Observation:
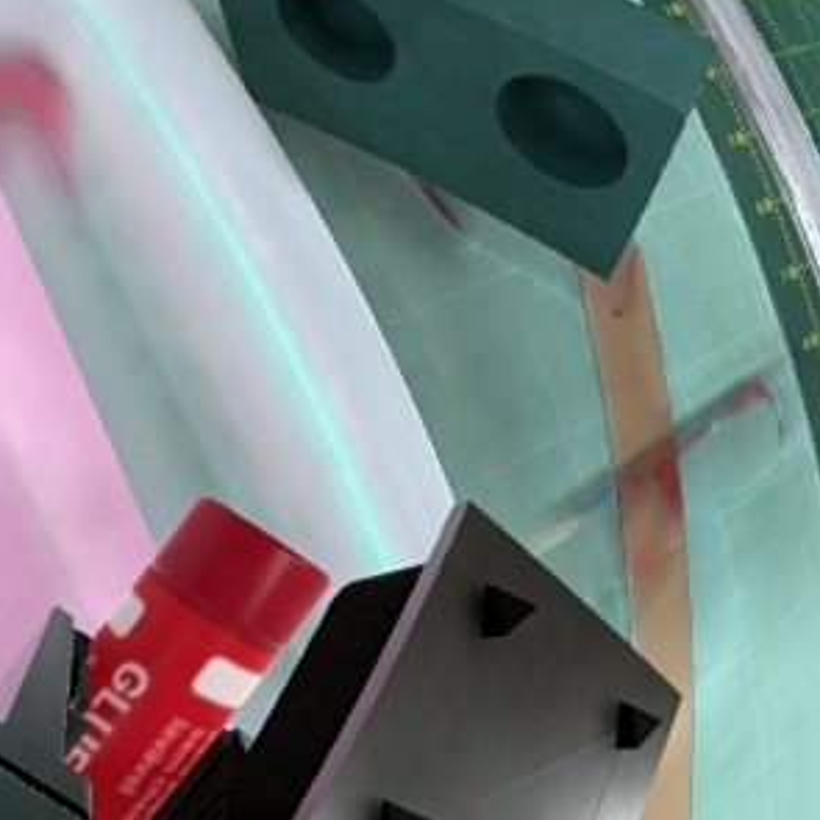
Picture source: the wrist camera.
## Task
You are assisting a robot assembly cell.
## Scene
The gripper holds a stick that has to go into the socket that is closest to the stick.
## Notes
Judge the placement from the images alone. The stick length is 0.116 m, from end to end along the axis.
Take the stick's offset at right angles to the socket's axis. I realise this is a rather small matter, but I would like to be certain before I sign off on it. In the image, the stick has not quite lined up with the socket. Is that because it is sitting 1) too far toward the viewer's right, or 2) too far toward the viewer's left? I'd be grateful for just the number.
2

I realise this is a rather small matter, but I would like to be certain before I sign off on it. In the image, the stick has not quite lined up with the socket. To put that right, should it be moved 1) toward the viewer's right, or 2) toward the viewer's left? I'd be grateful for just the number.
1

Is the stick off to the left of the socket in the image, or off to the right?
It's off to the left.

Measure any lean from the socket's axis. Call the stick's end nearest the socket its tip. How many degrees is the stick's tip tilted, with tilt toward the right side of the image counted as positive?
-2°

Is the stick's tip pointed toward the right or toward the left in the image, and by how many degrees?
Toward the left, 2°

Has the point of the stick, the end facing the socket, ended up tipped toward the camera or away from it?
Toward the camera

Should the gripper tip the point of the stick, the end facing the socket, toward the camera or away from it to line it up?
Away from it

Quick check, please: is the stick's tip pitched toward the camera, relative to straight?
Yes
